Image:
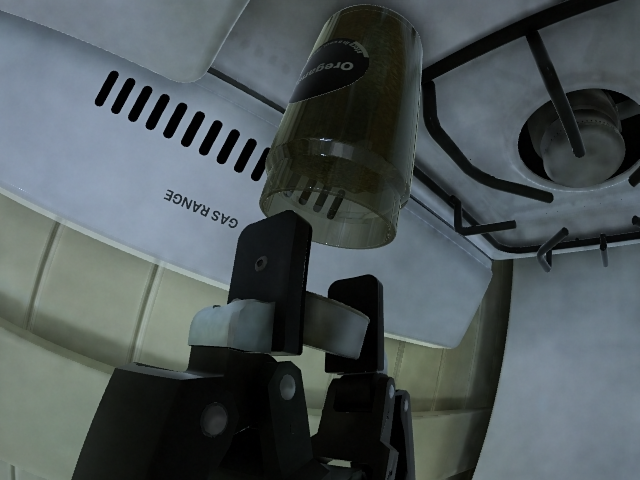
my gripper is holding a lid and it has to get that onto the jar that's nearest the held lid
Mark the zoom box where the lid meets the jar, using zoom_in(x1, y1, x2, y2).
zoom_in(210, 100, 470, 360)
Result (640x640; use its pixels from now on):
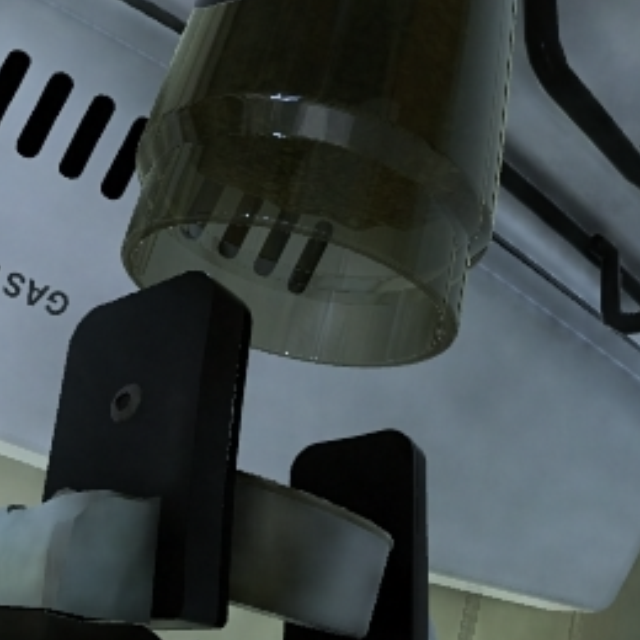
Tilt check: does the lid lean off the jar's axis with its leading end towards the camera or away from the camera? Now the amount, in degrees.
3° away
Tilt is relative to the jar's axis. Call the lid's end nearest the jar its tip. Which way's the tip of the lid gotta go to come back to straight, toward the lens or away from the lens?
Toward
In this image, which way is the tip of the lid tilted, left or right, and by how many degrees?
Right, 3 degrees
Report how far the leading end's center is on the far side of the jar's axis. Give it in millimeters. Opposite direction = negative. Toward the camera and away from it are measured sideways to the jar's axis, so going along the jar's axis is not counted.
20.5
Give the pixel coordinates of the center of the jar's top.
(285, 305)
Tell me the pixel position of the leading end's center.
(230, 498)
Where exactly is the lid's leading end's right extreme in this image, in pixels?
(390, 545)
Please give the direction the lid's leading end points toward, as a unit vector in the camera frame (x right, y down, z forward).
[0.28, -0.89, 0.35]
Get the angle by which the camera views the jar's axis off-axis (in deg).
69
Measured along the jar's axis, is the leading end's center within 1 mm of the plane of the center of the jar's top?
No
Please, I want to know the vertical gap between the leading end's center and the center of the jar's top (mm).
21.1
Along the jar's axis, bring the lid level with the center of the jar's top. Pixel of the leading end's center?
(267, 354)
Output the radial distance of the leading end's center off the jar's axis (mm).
20.5
